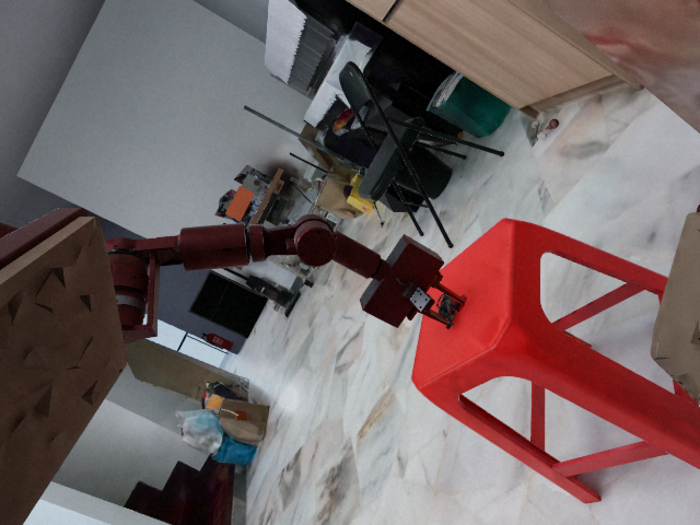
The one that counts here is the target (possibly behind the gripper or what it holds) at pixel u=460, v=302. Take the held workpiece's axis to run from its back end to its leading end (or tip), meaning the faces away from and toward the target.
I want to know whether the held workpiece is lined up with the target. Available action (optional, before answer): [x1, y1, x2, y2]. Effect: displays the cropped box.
[220, 160, 570, 510]
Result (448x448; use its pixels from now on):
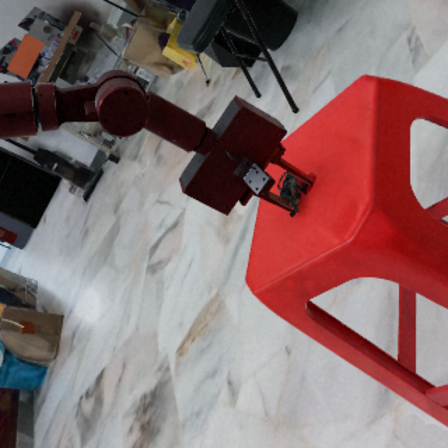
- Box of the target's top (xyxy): [240, 60, 378, 300]
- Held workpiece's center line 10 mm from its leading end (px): x=289, y=186
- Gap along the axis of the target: 6.1 mm
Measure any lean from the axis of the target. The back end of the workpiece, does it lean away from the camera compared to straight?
No
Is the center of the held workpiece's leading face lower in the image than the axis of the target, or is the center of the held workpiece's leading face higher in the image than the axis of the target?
Lower
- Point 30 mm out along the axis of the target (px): x=290, y=173
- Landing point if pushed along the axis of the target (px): x=298, y=191
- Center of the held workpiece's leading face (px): x=295, y=190
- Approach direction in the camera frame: [0.87, 0.45, 0.22]
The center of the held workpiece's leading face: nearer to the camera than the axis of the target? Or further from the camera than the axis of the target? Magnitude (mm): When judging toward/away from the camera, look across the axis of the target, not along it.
Unclear from this view: somewhere between 4.0 mm further and 23.0 mm further. I'd look again from closer, or from another side.
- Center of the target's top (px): x=307, y=183
